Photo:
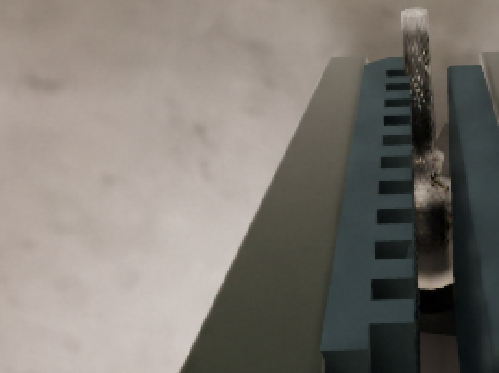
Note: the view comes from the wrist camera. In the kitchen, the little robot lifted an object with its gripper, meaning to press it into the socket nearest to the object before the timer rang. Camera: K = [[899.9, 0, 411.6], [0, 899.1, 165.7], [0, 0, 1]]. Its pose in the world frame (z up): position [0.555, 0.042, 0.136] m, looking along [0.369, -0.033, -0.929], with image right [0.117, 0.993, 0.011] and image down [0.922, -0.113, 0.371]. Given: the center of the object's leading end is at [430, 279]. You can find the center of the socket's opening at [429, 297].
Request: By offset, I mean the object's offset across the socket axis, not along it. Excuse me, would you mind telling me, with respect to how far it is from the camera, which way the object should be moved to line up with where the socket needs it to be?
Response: Farther from the camera
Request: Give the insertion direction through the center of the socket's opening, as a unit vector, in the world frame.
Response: [0.99, -0.11, 0.00]
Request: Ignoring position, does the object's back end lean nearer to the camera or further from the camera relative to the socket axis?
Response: nearer
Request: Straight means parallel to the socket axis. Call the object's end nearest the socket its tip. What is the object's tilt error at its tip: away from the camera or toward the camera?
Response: The tip is off by 4.9° away from the camera.
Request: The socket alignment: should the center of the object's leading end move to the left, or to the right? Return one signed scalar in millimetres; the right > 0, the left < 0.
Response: -0.1
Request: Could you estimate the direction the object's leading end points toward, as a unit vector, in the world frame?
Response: [1.00, -0.05, -0.08]
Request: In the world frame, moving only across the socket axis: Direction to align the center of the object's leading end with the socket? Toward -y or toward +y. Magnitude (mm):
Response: 0.0 mm
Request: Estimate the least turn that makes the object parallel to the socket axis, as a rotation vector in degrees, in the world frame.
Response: [-1, -5, -3]
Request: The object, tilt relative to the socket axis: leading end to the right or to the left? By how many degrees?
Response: 2.9° right
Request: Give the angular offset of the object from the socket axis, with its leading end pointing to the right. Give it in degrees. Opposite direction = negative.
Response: 2.9
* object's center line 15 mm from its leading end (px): [421, 139]
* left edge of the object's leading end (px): [401, 280]
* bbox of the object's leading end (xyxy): [401, 263, 459, 296]
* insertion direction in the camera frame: [0.01, 0.93, 0.37]
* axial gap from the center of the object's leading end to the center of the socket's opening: 3.6 mm
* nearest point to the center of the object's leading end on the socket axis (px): [429, 265]
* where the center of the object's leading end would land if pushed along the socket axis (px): [430, 312]
